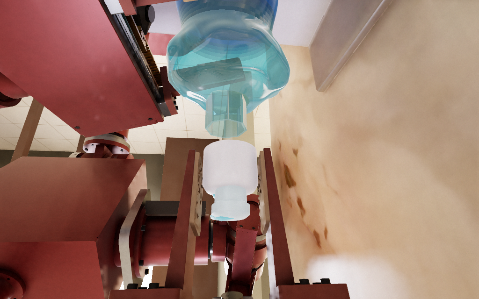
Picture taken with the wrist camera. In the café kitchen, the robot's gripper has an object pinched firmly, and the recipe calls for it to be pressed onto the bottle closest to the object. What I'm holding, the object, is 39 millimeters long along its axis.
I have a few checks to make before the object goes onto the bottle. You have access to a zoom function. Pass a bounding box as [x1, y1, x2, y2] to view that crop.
[140, 90, 300, 250]
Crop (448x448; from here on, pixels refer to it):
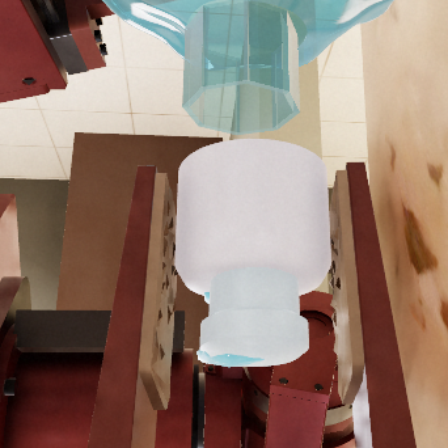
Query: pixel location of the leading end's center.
(253, 175)
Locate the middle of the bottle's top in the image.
(241, 109)
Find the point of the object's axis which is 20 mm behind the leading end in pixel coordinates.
(253, 266)
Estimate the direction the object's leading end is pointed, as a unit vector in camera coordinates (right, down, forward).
[-0.02, -0.88, 0.47]
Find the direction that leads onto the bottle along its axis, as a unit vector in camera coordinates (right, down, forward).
[-0.02, -0.92, 0.40]
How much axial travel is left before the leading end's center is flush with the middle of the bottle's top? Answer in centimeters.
1.6 cm
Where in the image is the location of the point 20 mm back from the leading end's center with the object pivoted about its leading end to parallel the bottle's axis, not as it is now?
(253, 268)
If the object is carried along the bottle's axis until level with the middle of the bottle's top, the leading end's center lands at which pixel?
(252, 109)
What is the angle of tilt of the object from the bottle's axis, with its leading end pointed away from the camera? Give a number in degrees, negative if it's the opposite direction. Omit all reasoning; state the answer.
+4
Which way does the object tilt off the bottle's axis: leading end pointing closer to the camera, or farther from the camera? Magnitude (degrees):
4° farther
